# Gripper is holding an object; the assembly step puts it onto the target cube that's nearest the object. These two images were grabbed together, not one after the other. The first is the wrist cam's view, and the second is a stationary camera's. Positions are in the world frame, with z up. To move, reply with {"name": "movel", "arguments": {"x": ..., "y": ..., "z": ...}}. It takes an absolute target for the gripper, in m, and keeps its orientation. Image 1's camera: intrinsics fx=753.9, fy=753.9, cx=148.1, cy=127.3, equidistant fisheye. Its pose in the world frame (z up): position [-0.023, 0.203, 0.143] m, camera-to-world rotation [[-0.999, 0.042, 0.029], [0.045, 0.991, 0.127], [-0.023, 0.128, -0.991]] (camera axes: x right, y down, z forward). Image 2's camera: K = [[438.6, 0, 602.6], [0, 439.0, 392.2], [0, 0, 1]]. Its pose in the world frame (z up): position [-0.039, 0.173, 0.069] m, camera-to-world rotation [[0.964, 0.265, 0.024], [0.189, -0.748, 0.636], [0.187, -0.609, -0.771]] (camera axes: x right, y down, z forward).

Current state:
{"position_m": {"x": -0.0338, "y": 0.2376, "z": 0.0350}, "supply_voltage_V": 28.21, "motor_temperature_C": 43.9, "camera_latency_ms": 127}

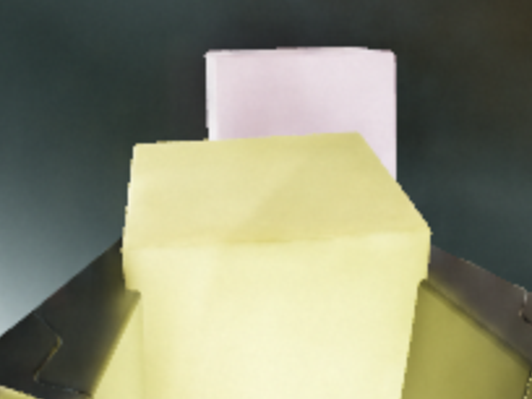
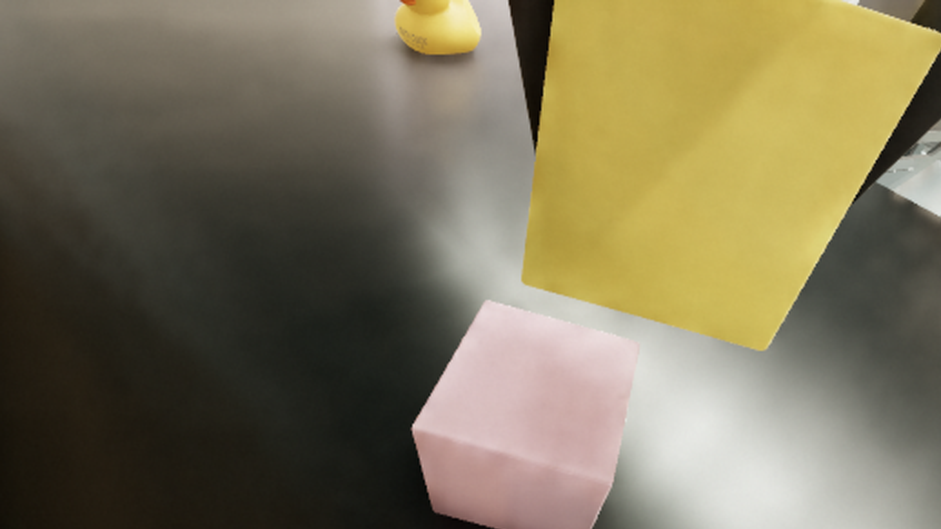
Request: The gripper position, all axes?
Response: {"x": -0.0338, "y": 0.2376, "z": 0.0350}
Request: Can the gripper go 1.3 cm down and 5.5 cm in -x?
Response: {"name": "movel", "arguments": {"x": -0.0888, "y": 0.2376, "z": 0.0220}}
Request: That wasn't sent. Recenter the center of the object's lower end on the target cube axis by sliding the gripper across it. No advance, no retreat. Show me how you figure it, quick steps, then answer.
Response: Now at {"x": -0.0338, "y": 0.2376, "z": 0.0350}
Move by {"x": -0.0139, "y": -0.0108, "z": 0.0000}
x: -0.0338 - 0.0139 = -0.0477
y: 0.2376 - 0.0108 = 0.2268
z: 0.0350 + 0.0000 = 0.0350
Answer: {"name": "movel", "arguments": {"x": -0.0477, "y": 0.2268, "z": 0.0350}}
